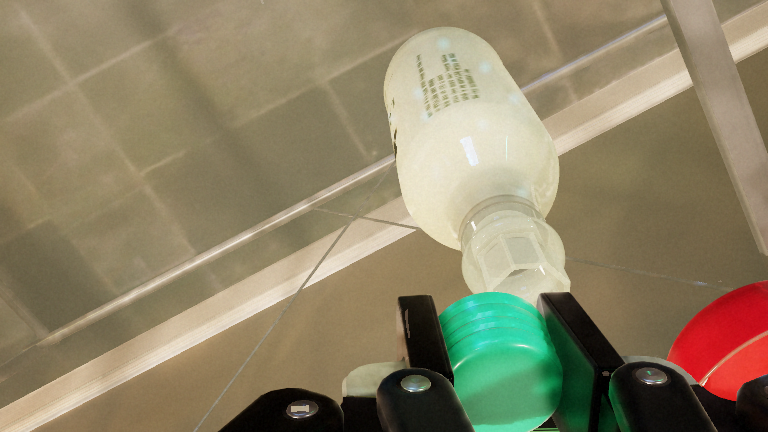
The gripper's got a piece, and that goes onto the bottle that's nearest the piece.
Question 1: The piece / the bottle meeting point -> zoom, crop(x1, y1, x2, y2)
crop(320, 82, 670, 432)
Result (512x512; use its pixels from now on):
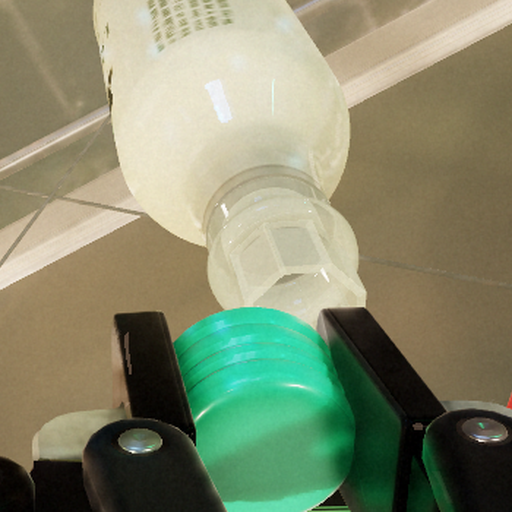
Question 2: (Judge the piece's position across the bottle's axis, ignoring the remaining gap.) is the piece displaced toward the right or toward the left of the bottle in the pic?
toward the left
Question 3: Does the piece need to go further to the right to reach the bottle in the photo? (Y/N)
Y
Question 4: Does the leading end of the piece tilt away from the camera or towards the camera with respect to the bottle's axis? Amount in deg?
1 degree towards
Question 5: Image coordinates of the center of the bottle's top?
[304, 317]
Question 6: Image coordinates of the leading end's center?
[243, 376]
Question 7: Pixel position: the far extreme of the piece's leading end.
[266, 440]
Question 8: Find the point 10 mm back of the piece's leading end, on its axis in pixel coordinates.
[255, 421]
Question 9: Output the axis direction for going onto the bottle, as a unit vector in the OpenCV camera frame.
[-0.05, -0.46, 0.89]
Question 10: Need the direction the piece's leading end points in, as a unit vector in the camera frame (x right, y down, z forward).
[-0.05, -0.48, 0.88]
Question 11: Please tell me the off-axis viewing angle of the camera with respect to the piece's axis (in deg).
39
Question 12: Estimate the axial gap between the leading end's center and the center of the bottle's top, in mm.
12.7
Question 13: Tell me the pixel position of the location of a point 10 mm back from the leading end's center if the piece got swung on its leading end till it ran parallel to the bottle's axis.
[256, 419]
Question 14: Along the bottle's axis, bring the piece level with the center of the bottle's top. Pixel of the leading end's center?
[230, 327]
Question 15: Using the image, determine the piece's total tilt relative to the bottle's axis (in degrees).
1
